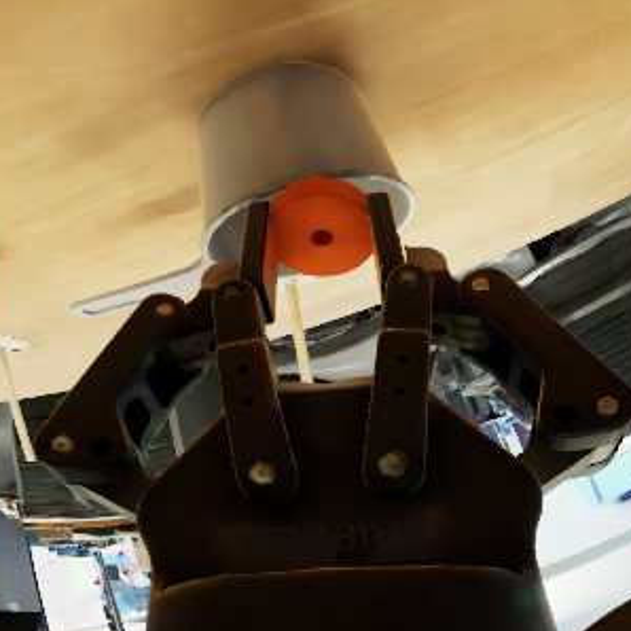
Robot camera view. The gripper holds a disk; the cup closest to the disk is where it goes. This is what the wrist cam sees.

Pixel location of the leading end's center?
[321, 219]
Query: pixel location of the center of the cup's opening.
[311, 235]
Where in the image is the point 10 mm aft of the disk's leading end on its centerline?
[322, 239]
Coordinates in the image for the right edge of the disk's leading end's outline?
[375, 210]
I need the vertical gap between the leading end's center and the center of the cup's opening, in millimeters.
8.9
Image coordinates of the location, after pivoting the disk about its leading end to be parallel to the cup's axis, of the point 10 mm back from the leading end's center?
[329, 245]
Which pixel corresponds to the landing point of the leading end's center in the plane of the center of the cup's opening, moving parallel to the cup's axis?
[315, 197]
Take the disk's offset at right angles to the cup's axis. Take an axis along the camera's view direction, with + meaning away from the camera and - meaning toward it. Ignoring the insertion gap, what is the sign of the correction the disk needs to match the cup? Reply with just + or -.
+
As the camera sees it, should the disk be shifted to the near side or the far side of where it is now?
the far side
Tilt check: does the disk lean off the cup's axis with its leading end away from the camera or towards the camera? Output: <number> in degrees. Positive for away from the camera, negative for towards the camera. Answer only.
26
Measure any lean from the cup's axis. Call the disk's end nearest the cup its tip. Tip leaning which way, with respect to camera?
Away from the camera.
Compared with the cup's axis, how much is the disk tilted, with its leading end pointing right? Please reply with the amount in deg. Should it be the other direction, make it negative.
10
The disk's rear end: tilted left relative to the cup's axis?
Yes
